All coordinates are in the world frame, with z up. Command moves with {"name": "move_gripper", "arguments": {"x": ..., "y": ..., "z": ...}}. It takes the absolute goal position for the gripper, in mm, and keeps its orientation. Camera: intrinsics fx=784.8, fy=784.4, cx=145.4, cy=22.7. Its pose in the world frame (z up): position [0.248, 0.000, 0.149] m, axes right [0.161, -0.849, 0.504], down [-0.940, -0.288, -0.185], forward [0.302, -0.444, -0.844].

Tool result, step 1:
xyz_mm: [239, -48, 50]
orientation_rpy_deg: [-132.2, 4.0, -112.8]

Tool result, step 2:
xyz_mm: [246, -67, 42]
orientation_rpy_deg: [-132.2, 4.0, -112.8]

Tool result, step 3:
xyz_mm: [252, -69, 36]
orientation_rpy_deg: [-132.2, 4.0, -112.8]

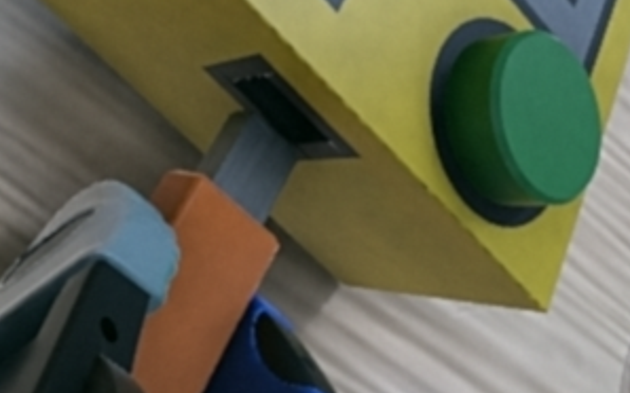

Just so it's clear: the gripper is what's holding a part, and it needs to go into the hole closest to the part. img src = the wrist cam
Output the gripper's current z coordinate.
36
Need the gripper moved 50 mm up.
{"name": "move_gripper", "arguments": {"x": 252, "y": -69, "z": 86}}
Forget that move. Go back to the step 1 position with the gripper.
{"name": "move_gripper", "arguments": {"x": 239, "y": -48, "z": 50}}
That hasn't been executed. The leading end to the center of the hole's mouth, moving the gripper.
{"name": "move_gripper", "arguments": {"x": 254, "y": -67, "z": 41}}
